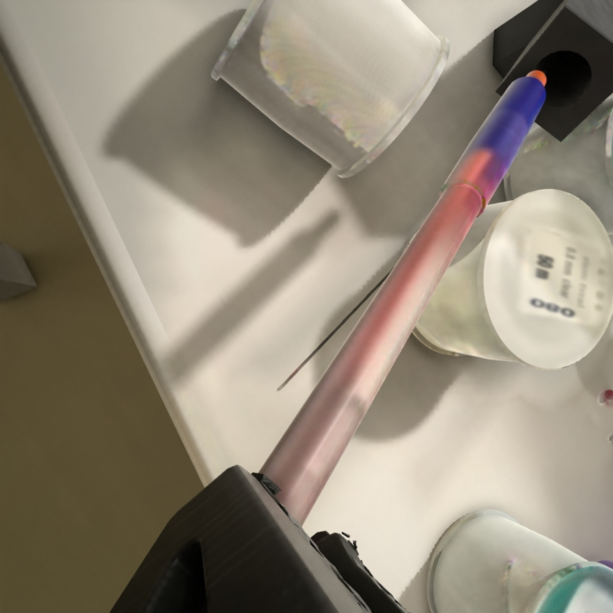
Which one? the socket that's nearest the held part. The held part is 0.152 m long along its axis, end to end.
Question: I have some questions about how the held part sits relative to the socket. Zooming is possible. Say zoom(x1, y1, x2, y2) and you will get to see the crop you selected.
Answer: zoom(460, 0, 610, 150)
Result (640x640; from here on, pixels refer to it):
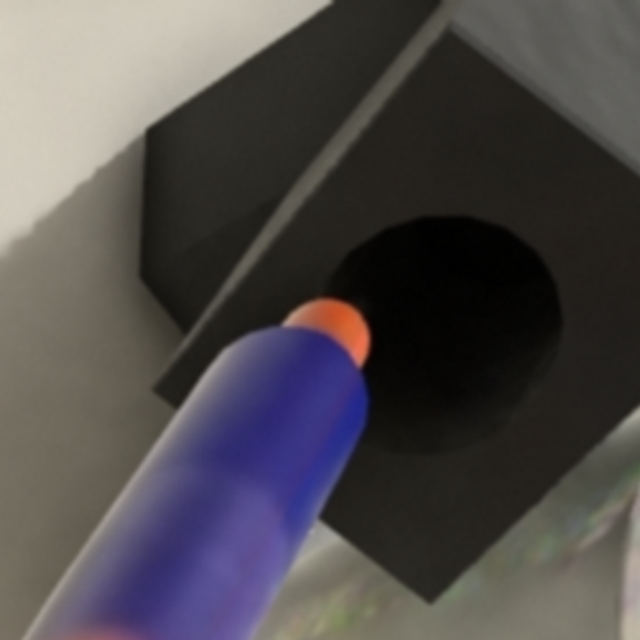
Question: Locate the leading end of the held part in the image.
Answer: x=328, y=334
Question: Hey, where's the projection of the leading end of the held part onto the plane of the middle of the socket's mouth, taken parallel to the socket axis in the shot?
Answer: x=362, y=279
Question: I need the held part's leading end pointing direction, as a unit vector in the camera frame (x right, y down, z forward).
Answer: [0.49, -0.65, 0.58]
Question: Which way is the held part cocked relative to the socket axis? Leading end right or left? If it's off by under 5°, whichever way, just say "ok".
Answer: ok
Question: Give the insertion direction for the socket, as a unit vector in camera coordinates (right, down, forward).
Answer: [0.50, -0.65, 0.57]
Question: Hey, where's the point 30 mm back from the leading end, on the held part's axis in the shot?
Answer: x=200, y=544
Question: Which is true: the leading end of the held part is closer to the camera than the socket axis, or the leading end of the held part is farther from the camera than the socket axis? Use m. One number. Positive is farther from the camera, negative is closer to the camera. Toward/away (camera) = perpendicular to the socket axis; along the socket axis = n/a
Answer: -0.0017
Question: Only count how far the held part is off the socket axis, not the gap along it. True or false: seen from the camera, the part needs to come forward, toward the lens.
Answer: False
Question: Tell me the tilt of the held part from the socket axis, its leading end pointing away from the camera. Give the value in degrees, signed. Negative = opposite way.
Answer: 1
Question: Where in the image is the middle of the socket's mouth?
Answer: x=429, y=339
